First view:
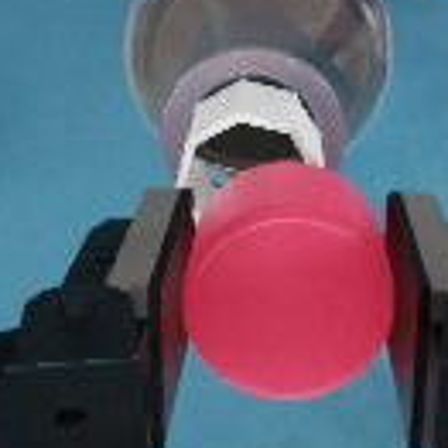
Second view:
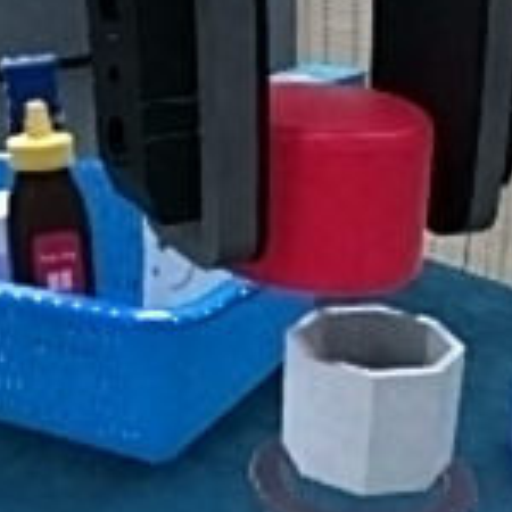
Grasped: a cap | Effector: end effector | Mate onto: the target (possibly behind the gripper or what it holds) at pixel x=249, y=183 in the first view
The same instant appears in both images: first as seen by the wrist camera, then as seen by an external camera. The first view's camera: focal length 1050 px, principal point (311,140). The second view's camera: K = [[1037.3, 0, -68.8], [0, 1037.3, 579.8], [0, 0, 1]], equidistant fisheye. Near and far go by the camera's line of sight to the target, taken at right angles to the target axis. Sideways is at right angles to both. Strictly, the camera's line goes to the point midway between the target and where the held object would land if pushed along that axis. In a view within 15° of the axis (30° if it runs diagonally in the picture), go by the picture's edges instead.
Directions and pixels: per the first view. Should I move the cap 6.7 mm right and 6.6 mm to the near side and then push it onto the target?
No. That move goes the wrong way. Swing the cap's rear end 4 degrees to the far side, pivoting on its leading end. Move the cap 6.7 mm left and 6.6 mm to the near side. Then slide it straight on.
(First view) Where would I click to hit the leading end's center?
(288,252)
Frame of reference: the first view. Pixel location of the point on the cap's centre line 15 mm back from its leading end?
(288,293)
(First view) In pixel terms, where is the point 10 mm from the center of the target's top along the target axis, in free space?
(247,208)
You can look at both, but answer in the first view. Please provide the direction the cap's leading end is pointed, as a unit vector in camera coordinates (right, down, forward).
[-0.02, -0.29, 0.96]
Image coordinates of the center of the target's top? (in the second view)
(375,338)
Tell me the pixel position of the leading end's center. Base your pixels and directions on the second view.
(311,248)
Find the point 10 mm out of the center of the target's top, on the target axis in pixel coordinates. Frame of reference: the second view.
(379,269)
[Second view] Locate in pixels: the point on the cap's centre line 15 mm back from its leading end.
(315,142)
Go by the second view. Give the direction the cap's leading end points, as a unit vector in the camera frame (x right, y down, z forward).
[0.12, 0.77, 0.63]
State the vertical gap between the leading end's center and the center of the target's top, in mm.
11.6
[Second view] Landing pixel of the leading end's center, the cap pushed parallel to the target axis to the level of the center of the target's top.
(309,328)
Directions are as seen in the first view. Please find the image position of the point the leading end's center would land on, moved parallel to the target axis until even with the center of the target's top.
(288,220)
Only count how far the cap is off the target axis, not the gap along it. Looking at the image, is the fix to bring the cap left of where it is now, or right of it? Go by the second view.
The fix is to bring it right.
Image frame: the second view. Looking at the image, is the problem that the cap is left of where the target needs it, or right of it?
It's left of it.
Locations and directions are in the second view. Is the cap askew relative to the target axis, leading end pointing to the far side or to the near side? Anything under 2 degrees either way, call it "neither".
Far side
